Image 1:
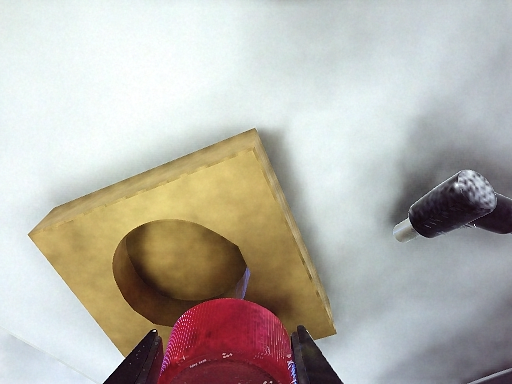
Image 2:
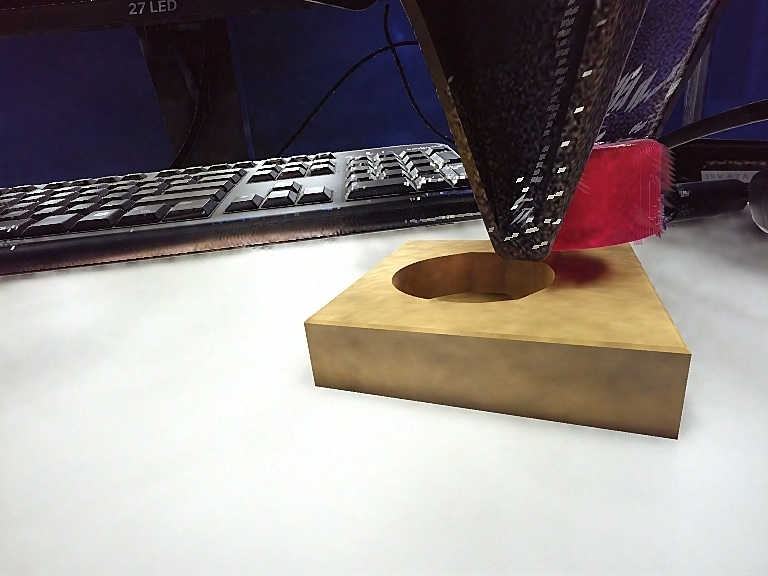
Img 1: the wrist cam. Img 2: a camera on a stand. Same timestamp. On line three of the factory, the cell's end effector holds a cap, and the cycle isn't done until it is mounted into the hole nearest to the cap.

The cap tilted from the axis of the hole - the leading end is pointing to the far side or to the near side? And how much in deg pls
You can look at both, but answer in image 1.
Far side, 5°
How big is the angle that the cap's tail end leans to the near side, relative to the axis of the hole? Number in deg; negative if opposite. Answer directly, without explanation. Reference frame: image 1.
5
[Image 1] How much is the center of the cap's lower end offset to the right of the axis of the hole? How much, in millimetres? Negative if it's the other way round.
16
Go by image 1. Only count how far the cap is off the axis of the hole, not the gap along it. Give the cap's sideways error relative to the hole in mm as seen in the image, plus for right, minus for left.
+16 mm
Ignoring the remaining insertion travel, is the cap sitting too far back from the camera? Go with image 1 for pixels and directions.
Yes.
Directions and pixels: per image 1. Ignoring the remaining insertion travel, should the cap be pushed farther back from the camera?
No.
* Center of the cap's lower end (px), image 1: [232, 347]
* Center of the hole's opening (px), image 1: [180, 278]
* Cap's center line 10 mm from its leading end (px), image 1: [230, 378]
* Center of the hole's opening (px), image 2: [471, 273]
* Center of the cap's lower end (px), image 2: [577, 237]
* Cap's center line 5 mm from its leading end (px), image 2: [576, 214]
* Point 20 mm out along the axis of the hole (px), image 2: [468, 182]
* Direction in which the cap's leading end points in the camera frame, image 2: [0.15, 0.95, 0.27]
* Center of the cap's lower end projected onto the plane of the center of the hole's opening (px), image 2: [575, 267]
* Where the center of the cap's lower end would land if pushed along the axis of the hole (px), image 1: [234, 329]
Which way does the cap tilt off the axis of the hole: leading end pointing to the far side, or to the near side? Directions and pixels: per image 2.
Near side
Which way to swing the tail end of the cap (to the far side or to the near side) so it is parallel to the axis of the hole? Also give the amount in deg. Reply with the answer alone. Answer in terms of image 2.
Near side, 3°
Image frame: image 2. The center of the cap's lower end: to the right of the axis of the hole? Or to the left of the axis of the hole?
Right
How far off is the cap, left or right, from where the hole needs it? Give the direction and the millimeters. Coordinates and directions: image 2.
22 mm right
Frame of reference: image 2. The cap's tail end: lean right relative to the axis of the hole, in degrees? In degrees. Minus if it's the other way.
-4
